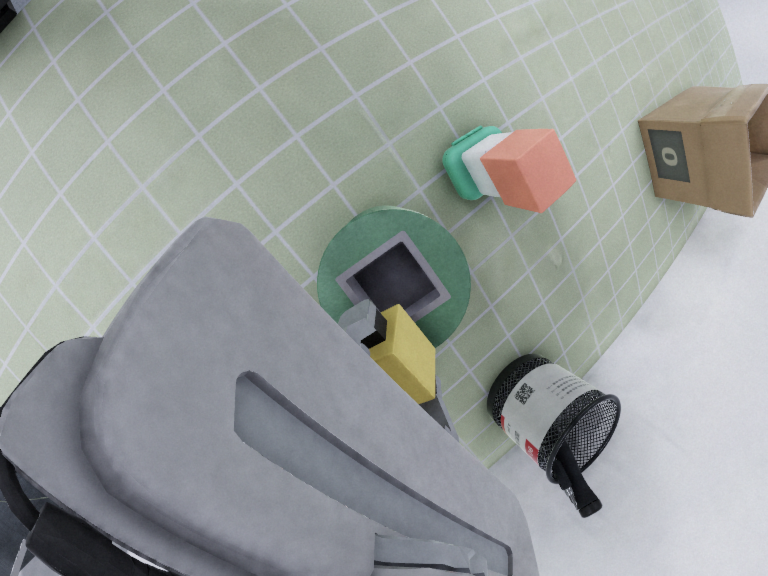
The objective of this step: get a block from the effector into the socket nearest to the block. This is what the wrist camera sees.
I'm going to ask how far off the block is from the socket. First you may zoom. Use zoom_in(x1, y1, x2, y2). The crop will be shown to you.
zoom_in(220, 160, 530, 470)
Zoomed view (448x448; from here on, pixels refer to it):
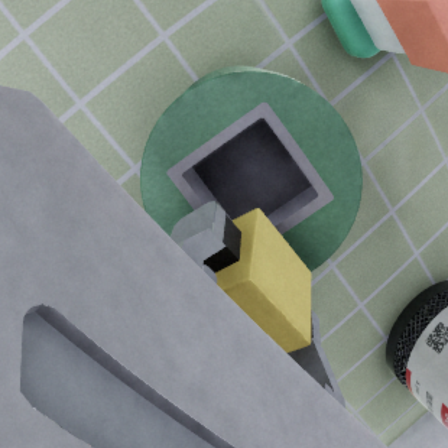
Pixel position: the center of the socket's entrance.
(250, 185)
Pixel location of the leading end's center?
(244, 259)
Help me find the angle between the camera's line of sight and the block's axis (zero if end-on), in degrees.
42.6 degrees
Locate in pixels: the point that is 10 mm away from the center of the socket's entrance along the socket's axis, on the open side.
(249, 192)
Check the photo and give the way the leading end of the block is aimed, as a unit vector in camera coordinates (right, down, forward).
[0.13, -0.56, 0.82]
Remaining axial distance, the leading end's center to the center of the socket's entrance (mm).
Can't tell exactly when looking along the axis: probably 2 to 22 mm. A side view would help.
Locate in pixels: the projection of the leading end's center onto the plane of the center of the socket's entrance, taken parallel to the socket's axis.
(246, 250)
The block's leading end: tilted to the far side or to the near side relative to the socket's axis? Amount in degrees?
near side, 21.2 degrees
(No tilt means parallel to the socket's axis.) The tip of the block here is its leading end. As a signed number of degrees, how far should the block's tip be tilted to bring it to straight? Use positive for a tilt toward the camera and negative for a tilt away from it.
-21.2°
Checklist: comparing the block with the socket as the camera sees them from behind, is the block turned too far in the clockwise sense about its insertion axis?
Yes
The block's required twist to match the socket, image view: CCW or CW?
CCW
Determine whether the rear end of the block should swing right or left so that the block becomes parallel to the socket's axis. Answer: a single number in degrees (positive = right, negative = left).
+1.0
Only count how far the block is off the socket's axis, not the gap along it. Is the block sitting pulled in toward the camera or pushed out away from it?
Pushed out away from the camera, 24.6 mm.
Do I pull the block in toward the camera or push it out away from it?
Pull it in toward the camera, 24.6 mm.
